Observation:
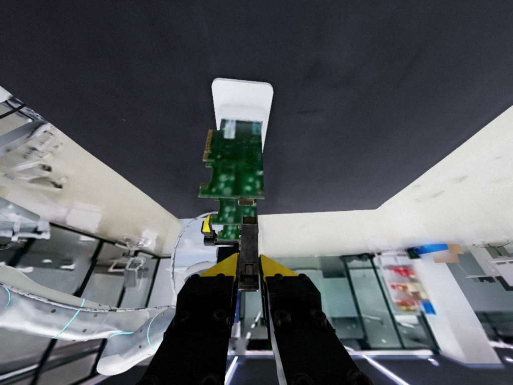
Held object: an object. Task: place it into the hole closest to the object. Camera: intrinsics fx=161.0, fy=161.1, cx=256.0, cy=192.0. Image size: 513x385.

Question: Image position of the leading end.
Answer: [249, 215]

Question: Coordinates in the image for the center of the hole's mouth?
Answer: [246, 202]

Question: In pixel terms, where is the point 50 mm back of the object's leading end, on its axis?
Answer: [248, 279]

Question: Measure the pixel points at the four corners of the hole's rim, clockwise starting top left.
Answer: [238, 200], [253, 200], [252, 205], [238, 205]

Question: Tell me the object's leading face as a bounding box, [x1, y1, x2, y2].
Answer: [241, 213, 257, 218]

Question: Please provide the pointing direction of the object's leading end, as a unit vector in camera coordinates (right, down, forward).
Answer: [-0.01, -0.80, 0.60]

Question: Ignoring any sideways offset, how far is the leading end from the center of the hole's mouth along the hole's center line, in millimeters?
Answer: 17.7 mm

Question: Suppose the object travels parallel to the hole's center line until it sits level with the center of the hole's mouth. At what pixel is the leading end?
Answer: [249, 198]

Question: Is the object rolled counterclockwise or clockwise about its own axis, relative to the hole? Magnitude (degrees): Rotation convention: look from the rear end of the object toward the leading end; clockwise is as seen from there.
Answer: Hard to tell from this view: probably between 16 degrees clockwise and 14 degrees counterclockwise. I'd look again from closer, or from another side.

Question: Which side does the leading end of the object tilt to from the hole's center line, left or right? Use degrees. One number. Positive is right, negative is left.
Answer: 1

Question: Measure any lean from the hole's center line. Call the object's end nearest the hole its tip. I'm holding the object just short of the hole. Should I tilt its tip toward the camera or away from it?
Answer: Toward the camera.

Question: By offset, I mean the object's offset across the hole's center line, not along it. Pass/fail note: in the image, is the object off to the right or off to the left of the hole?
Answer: Off to the right

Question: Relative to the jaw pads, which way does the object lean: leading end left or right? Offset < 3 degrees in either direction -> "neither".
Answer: neither

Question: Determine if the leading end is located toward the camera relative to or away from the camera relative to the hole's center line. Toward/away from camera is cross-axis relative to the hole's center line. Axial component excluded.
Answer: Toward

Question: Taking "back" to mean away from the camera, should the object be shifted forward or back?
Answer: back

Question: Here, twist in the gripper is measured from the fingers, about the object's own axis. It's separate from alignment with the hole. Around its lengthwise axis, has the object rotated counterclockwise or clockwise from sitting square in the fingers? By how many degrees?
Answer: Hard to tell from this view: probably between 14 degrees clockwise and 17 degrees counterclockwise. A closer look or another angle would help.

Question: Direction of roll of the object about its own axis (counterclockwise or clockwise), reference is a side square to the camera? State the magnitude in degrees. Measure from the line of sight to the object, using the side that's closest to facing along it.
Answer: Hard to tell from this view: probably between 22 degrees clockwise and 9 degrees counterclockwise. I'd look again from closer, or from another side.
